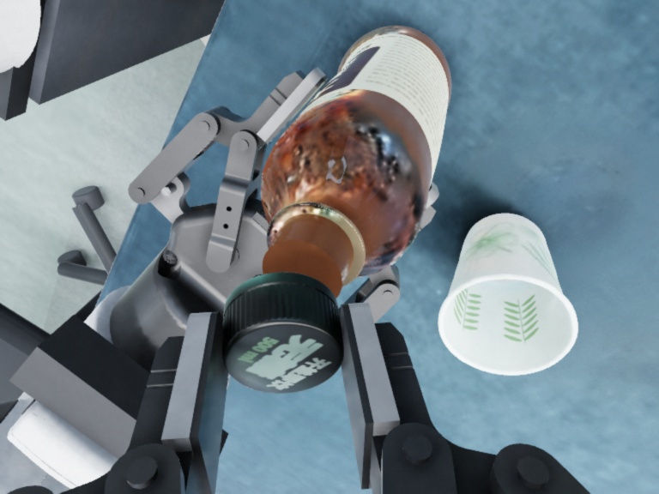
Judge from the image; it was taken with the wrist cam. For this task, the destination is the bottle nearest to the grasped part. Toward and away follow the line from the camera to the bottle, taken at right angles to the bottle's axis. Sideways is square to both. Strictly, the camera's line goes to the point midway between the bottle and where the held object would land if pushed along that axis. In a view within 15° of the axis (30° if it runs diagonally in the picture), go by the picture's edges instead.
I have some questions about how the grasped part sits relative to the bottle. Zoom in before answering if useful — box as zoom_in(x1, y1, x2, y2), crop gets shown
zoom_in(200, 190, 390, 380)
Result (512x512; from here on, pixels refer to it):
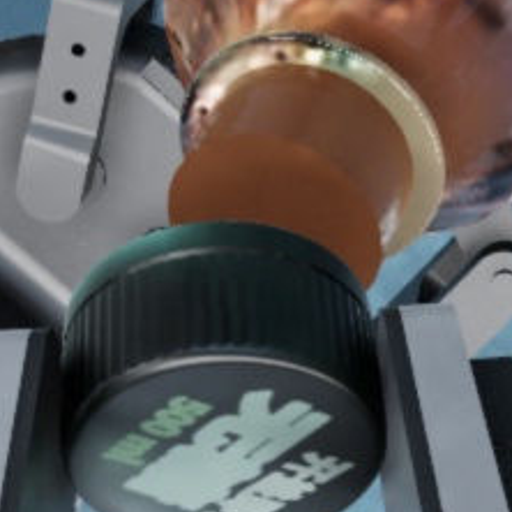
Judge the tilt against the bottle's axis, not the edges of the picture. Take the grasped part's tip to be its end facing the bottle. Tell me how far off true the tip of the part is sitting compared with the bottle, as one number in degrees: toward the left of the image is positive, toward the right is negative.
23°
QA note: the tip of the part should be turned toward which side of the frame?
Right
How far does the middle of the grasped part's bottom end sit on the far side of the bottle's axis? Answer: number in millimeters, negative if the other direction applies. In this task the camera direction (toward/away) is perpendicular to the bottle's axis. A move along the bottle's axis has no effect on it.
0.2
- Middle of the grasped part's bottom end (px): [219, 329]
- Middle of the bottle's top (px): [272, 230]
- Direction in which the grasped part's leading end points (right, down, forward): [-0.09, -0.66, 0.75]
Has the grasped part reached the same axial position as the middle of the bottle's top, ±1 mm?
No
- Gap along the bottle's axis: 16.5 mm
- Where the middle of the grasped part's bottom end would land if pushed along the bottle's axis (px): [273, 233]
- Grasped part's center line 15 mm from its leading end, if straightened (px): [161, 434]
